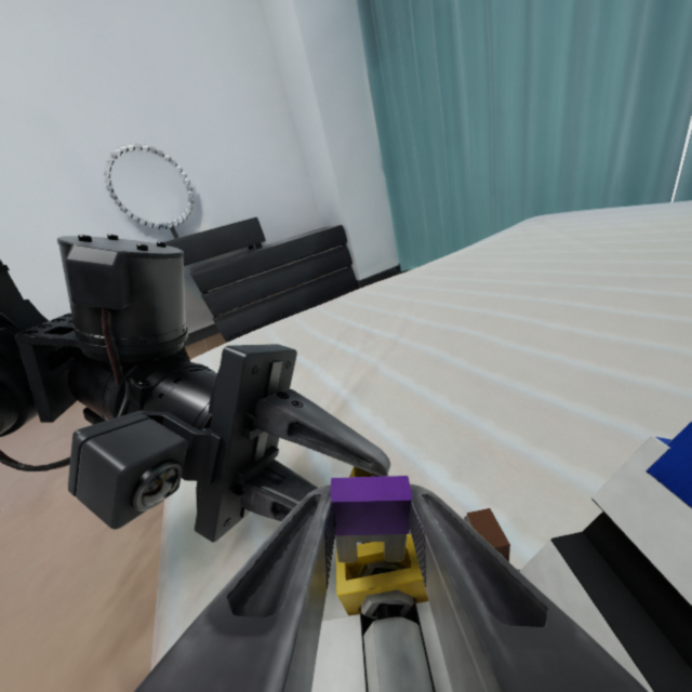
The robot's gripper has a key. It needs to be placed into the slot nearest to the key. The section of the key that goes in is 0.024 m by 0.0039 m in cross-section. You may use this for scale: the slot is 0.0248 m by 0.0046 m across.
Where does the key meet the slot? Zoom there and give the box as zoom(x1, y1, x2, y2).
zoom(270, 480, 430, 640)
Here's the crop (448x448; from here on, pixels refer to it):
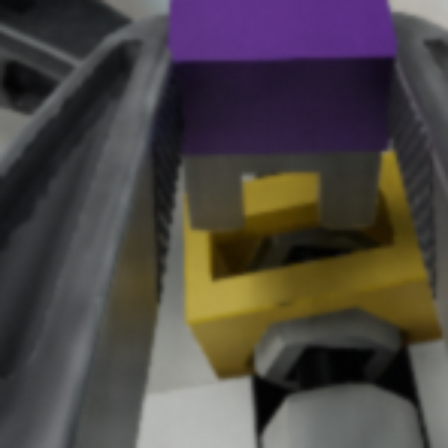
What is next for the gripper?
Swing the key's tail end 10° left and 5° away from the camera, pivoting on its lower end. Roll it 3° counterclockwise, as seen from its tail end. Move the key 1.6 mm right and 0.7 mm towards the camera. Then push it straight in.
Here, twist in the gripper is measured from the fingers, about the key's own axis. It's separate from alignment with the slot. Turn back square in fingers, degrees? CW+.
+2°
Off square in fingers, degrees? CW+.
-2°
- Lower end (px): (280, 222)
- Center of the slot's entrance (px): (298, 234)
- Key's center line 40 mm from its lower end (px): (280, 37)
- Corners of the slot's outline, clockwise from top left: (208, 224), (382, 189), (395, 244), (211, 280)
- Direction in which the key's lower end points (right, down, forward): [0.04, 0.88, 0.47]
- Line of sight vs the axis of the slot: 25°
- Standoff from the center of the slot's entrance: 3.2 mm
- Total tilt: 12°
